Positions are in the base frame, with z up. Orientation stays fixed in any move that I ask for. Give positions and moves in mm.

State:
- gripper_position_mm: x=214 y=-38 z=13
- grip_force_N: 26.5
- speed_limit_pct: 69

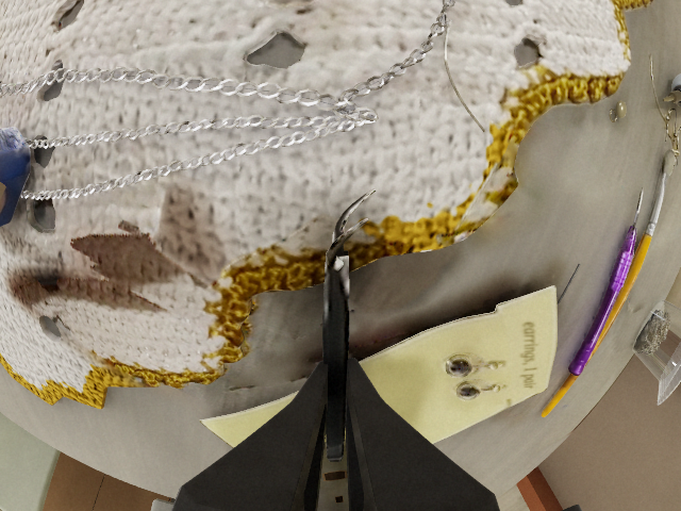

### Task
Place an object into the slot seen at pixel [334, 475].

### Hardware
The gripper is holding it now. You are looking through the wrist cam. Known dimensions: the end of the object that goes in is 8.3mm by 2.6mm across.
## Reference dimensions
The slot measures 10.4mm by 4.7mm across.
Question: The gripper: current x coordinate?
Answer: 214 mm
